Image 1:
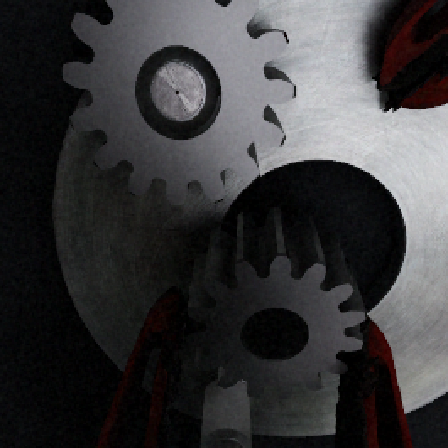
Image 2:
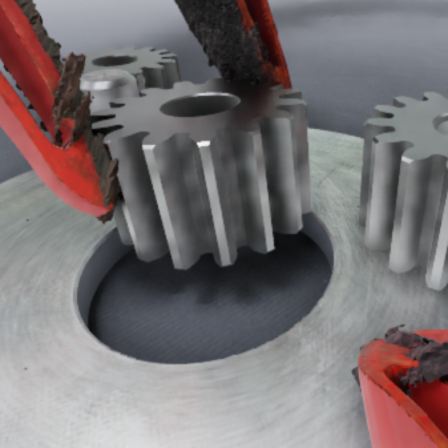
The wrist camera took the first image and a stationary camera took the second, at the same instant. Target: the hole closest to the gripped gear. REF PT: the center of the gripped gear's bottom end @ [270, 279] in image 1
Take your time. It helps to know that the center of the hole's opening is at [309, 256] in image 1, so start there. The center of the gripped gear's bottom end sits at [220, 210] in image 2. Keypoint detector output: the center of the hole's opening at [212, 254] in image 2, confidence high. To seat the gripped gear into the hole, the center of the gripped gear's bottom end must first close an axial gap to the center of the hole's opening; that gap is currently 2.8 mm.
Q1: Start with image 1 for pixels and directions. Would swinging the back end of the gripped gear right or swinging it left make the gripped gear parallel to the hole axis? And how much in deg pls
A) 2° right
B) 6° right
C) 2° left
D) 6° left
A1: A

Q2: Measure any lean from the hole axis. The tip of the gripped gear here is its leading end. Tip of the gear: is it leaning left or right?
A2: Right.

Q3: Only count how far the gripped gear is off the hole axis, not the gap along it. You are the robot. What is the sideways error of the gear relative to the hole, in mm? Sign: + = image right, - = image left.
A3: -11.8 mm

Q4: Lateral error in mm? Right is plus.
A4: -11.8 mm

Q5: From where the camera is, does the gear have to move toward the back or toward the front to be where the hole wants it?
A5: front

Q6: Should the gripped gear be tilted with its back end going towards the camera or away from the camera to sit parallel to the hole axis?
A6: Towards
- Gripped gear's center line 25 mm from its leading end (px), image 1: [274, 335]
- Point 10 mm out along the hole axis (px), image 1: [314, 272]
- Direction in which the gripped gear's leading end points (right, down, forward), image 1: [0.03, -0.58, 0.81]
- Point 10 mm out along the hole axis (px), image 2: [206, 215]
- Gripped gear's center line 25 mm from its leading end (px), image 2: [201, 105]
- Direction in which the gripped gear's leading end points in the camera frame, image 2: [0.04, 0.88, 0.48]
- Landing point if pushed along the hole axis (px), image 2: [221, 220]
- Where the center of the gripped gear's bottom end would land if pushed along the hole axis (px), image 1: [269, 274]

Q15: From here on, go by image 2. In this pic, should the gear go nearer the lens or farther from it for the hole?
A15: Nearer
